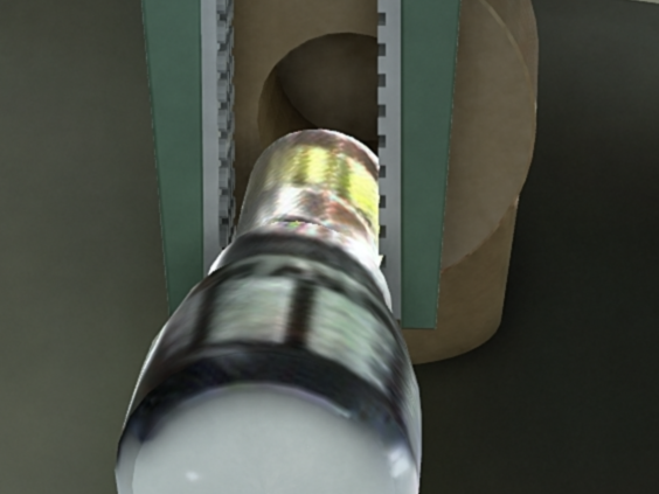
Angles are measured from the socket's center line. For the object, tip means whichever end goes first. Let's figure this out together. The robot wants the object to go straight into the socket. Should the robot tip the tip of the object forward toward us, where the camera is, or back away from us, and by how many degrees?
Back away from us, 8 degrees.
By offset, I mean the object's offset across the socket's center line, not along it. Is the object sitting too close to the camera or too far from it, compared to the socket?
Too far
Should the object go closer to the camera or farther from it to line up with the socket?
Closer
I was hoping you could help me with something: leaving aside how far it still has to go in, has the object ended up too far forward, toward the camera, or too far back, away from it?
back
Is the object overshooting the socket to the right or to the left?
left
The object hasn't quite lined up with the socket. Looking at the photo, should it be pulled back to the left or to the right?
It should be pulled back to the right.
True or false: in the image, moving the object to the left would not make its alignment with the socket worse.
False
